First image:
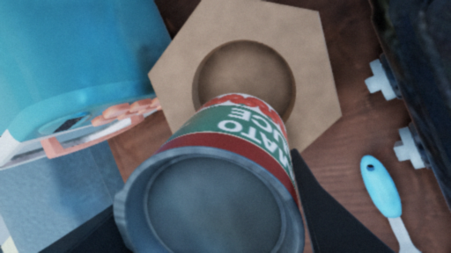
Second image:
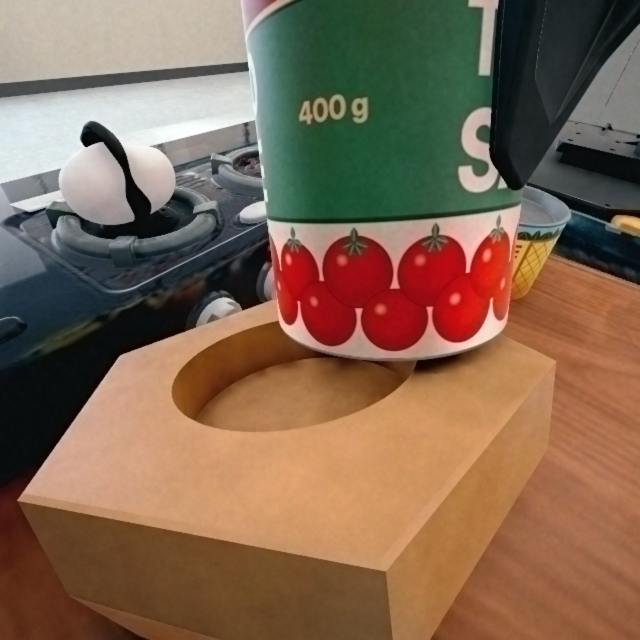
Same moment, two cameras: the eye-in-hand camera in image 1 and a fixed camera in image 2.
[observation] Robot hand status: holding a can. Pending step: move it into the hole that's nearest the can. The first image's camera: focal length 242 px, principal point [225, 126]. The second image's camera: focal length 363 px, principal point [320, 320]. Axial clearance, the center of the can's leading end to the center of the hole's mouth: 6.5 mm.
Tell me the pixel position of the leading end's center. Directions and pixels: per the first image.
[236, 141]

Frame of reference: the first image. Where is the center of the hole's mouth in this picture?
[242, 94]

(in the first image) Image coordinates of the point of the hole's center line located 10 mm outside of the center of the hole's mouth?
[241, 97]

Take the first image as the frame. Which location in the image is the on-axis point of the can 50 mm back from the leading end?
[223, 182]

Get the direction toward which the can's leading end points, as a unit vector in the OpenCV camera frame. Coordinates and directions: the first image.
[0.17, -0.34, 0.93]

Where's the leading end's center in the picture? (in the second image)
[386, 311]

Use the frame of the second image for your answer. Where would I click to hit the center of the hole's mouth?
[295, 356]

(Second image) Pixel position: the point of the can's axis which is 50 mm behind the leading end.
[386, 124]

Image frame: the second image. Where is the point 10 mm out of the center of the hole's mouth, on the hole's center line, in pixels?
[289, 323]

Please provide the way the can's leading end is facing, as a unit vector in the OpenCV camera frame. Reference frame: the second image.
[0.07, 0.93, 0.36]

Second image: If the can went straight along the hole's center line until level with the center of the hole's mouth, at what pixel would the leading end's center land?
[388, 331]

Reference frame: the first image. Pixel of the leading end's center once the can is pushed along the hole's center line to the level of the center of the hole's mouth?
[237, 137]

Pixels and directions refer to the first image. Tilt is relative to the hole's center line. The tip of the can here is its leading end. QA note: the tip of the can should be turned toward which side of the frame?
Left

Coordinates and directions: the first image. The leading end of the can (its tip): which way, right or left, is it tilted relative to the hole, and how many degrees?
Right, 2°

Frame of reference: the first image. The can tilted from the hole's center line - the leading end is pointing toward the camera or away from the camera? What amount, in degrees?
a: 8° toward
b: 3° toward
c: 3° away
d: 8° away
b

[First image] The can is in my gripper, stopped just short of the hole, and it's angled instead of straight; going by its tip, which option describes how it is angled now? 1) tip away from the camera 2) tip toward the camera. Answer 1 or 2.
2

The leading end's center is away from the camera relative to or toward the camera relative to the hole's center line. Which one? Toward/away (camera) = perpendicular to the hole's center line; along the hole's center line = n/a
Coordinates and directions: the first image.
away
